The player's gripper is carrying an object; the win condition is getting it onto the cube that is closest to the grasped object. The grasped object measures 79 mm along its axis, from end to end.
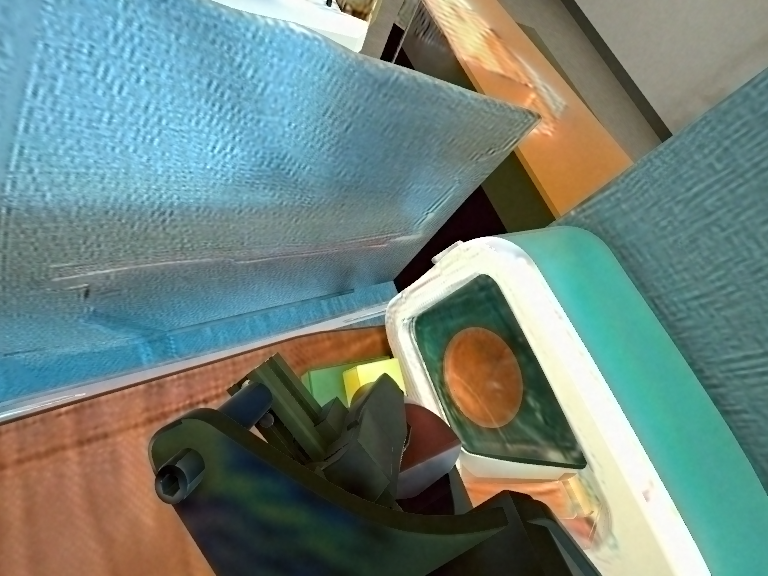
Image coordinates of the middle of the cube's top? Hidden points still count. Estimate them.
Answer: (383,385)
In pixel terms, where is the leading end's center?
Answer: (374,407)
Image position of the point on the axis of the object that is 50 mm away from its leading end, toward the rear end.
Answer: (397,434)
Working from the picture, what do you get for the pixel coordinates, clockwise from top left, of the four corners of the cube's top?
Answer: (355,365), (398,356), (410,405), (366,418)
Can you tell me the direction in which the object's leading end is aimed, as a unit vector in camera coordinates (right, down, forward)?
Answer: [-0.20, 0.19, 0.96]
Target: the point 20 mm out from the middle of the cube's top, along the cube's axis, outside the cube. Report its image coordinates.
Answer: (398,382)
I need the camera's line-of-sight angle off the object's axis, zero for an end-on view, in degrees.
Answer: 15 degrees
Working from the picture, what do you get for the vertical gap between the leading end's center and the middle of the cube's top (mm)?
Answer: 13 mm
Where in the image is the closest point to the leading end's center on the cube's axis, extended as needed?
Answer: (392,383)
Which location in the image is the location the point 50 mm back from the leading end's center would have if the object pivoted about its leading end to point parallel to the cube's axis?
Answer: (422,404)
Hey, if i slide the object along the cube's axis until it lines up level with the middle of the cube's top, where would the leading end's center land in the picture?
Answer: (366,408)
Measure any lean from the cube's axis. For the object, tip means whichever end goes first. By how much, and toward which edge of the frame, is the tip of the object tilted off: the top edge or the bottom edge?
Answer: 10° toward the top edge
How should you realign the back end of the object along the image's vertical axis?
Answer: Tilt it up
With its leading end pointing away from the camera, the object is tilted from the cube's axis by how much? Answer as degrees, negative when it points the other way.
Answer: 14
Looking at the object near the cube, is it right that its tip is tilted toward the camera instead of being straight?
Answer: No
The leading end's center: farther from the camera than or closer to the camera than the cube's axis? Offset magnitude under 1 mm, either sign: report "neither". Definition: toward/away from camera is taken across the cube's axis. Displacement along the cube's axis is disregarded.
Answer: Closer
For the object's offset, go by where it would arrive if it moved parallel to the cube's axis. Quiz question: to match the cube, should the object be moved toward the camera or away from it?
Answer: Away from it
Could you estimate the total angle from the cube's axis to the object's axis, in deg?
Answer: 17 degrees
